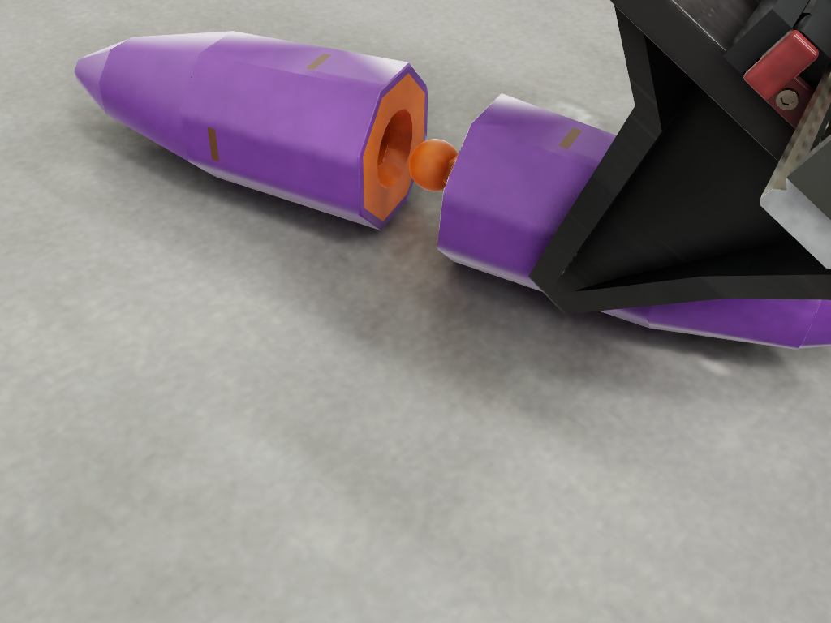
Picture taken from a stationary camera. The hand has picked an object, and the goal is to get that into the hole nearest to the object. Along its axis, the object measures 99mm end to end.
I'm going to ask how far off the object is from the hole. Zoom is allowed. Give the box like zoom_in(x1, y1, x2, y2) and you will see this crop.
zoom_in(290, 20, 560, 290)
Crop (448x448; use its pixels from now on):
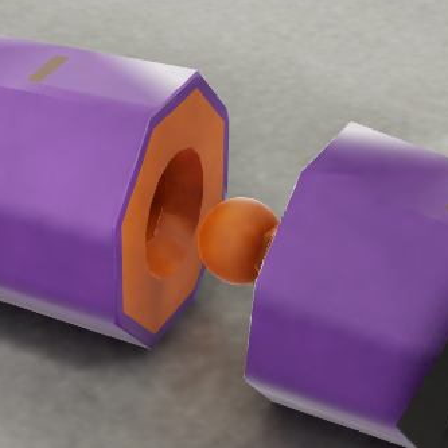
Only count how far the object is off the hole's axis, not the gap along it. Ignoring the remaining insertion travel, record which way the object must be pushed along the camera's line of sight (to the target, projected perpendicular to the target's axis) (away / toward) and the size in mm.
Away, 1.5 mm
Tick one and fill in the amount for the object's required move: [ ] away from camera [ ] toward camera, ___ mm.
Away from camera, 1.5 mm
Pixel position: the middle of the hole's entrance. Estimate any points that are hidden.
(174, 213)
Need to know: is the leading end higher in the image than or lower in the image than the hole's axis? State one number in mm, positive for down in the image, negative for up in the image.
0.9
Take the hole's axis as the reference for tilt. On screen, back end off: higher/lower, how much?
Lower, 4°
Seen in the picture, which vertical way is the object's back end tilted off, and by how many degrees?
Down, 4°
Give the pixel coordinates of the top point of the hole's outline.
(190, 149)
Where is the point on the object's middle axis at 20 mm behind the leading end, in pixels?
(344, 278)
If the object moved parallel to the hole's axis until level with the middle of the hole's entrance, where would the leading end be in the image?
(168, 218)
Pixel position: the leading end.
(202, 227)
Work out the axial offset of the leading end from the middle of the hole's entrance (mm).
4.9
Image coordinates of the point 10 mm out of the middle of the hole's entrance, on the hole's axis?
(245, 232)
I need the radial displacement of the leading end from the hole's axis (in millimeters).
1.7
